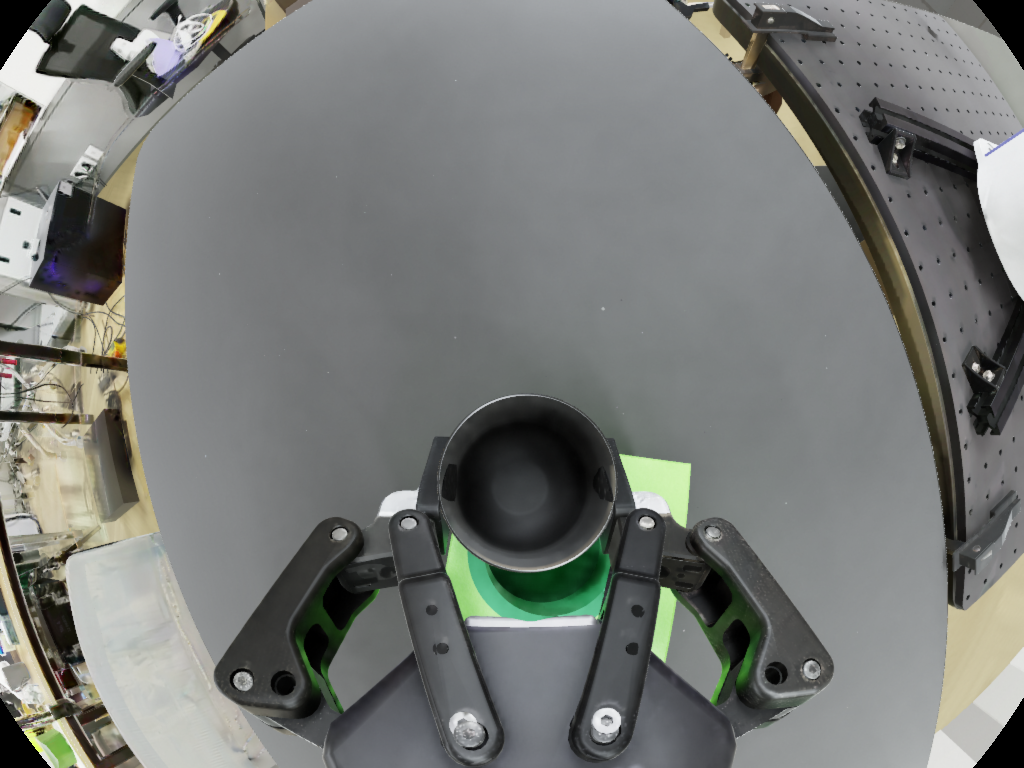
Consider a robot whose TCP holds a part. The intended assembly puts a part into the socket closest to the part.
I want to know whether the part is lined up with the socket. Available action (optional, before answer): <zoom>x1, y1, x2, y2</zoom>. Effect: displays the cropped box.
<zoom>330, 220, 780, 670</zoom>
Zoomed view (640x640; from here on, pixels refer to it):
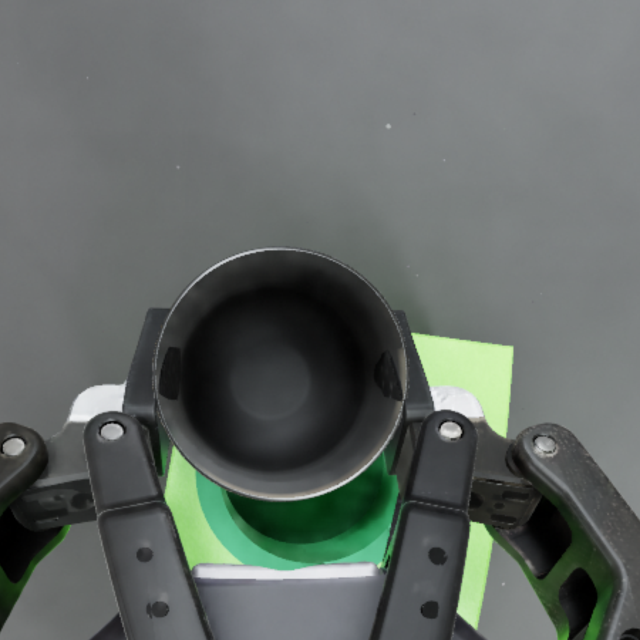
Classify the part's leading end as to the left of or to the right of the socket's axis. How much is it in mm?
Left, 13.6 mm
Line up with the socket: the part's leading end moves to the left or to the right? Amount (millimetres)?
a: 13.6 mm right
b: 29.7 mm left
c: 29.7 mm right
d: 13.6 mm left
a
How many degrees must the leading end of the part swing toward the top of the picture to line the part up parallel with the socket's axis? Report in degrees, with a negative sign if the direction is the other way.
-3
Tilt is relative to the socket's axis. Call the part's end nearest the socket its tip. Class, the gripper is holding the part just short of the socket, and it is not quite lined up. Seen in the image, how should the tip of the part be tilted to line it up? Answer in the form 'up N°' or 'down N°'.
down 3°
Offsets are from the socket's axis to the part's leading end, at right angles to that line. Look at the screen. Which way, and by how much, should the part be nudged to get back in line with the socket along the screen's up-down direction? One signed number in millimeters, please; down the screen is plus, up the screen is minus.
+27.0 mm
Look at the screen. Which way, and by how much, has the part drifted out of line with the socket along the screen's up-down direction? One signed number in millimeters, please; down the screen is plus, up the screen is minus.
-27.0 mm
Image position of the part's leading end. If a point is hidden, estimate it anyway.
x=270, y=380
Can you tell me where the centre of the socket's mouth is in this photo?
x=316, y=470
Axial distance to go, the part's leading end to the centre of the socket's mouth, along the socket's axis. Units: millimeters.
Can't tell exactly when looking along the axis: about 0 to 11 mm. A look from the side would help.
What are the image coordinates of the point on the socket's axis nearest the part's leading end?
x=317, y=471
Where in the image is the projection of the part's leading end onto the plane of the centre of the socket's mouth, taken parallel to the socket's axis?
x=269, y=381
